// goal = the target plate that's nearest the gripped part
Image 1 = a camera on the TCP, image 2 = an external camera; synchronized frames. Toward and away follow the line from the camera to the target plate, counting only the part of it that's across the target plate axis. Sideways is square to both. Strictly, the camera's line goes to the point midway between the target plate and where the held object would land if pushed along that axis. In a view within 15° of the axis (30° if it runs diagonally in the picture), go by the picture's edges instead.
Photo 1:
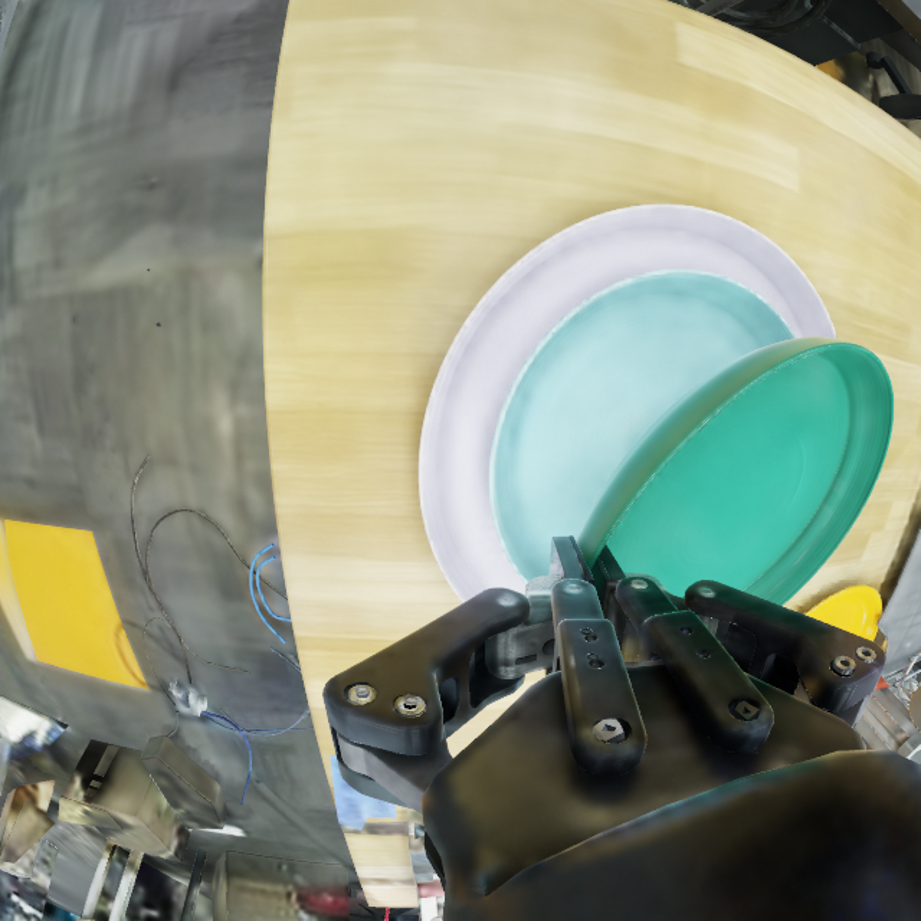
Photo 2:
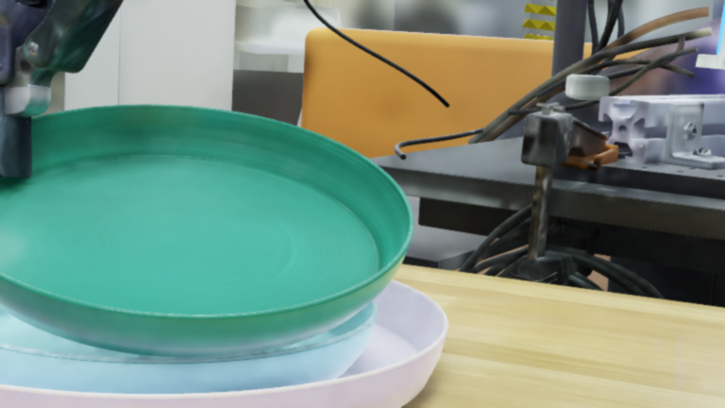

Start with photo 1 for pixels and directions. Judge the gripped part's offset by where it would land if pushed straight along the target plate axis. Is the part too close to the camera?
No.

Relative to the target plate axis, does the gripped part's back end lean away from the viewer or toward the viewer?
away

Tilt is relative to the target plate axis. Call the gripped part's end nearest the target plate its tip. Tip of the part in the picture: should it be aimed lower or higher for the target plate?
lower
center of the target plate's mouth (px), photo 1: (681, 470)
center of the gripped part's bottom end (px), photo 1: (730, 512)
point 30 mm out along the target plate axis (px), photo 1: (714, 496)
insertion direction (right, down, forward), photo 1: [-0.09, -0.35, 0.93]
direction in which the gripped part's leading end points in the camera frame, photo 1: [-0.24, -0.56, 0.79]
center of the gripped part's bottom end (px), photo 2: (178, 244)
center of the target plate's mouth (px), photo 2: (157, 295)
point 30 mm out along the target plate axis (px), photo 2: (159, 225)
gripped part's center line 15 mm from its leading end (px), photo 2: (180, 211)
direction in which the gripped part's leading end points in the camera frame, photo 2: [-0.12, 0.89, 0.43]
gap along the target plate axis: 2.53 cm
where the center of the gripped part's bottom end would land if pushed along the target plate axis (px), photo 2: (176, 306)
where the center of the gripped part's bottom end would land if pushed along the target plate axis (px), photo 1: (702, 490)

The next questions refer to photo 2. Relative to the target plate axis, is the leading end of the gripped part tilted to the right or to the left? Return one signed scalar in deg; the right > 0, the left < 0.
-1

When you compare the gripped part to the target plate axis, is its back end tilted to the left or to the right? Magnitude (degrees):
1 degree right
